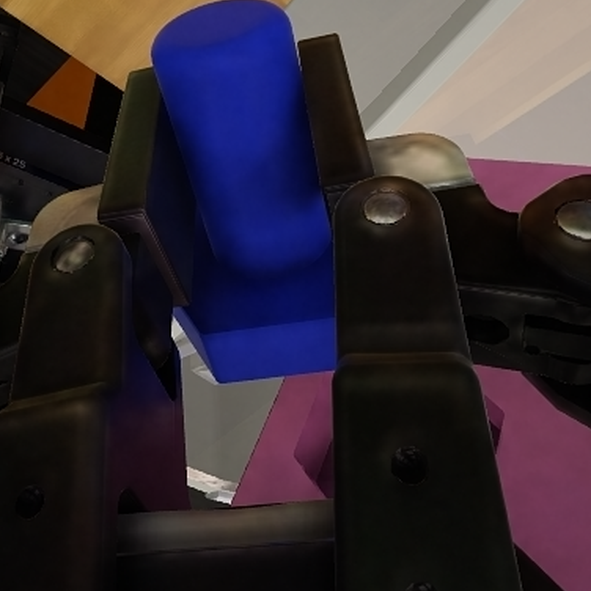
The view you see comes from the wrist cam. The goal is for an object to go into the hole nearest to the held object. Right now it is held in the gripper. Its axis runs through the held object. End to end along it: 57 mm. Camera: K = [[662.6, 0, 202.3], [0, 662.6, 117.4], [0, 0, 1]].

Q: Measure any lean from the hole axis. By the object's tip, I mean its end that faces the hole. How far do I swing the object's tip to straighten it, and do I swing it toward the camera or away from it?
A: 4.0°, away from the camera

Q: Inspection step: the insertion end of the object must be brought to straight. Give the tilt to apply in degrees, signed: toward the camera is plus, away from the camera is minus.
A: -4.0°

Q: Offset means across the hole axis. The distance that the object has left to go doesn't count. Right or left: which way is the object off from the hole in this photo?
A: It's off to the left.

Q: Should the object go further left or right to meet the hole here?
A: right

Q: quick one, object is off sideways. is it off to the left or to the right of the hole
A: to the left

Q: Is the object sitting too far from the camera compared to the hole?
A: Yes

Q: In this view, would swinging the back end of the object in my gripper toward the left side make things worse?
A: No

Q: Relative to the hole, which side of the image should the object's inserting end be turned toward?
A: Right

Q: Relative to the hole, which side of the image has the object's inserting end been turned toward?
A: Left
